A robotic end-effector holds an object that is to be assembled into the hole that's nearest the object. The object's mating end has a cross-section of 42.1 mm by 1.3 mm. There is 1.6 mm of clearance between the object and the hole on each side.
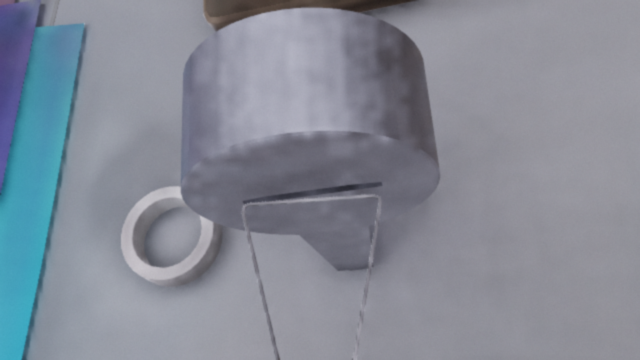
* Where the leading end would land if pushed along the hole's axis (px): (310, 180)

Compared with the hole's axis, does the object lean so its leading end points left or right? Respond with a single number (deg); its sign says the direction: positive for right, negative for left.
1

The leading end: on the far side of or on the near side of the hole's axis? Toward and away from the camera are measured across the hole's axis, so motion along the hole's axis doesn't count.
Near side
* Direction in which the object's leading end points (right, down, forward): [-0.05, -0.91, 0.41]
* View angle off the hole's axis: 67 degrees

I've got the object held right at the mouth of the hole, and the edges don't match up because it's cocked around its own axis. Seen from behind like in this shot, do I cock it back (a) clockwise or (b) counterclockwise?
b

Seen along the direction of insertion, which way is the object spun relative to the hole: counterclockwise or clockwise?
It's spun clockwise.

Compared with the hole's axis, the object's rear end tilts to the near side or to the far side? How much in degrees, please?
Near side, 1 degree
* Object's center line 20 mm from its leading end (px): (314, 262)
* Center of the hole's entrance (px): (311, 192)
